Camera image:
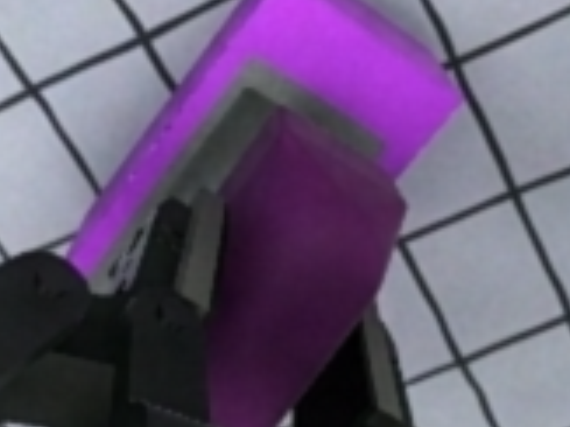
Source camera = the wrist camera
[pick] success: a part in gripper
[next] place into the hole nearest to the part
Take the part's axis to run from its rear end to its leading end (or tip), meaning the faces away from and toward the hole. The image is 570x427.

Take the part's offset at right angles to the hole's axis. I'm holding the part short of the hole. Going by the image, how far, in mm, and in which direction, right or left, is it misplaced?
8.0 mm, right
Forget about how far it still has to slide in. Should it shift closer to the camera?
No
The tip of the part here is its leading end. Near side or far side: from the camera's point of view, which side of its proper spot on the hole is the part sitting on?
Near side
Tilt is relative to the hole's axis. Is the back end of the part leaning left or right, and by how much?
Right, 4°
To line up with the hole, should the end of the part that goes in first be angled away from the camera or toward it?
toward
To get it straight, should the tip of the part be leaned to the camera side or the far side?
Lean it 6° to the camera side.
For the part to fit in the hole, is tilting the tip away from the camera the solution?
No
